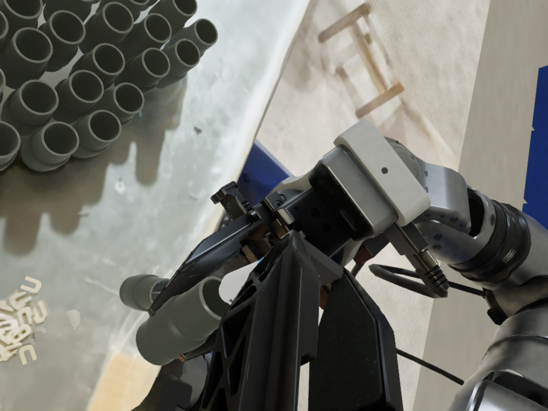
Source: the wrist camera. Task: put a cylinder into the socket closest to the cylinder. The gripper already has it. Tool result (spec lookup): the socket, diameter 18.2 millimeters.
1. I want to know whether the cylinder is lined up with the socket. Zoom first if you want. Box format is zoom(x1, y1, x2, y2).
zoom(170, 240, 270, 340)
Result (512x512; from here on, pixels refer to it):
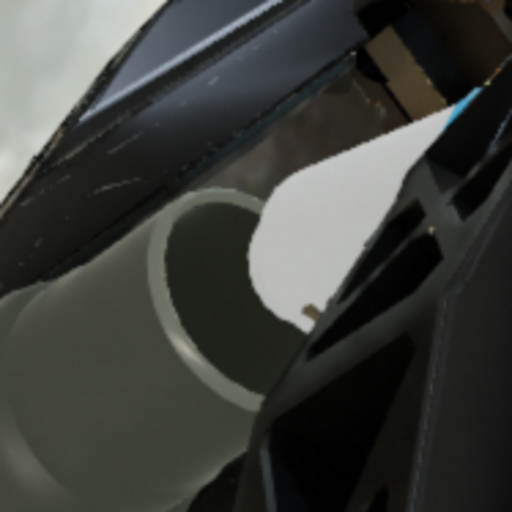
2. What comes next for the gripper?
Tilt the cylinder's rear end 9.0 degrees toward the top of the picture and 15.8 degrees to the far side, pivoting on its leading end. Move the cylinder 2 mm to the near side. Then guide it straight in.
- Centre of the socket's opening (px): (254, 294)
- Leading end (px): (298, 265)
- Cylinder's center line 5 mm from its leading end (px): (331, 252)
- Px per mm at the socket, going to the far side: 7.9
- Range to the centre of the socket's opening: 20.1 cm
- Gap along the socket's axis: 4 mm
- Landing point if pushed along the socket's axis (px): (266, 288)
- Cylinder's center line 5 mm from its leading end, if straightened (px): (336, 237)
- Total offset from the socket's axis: 2 mm
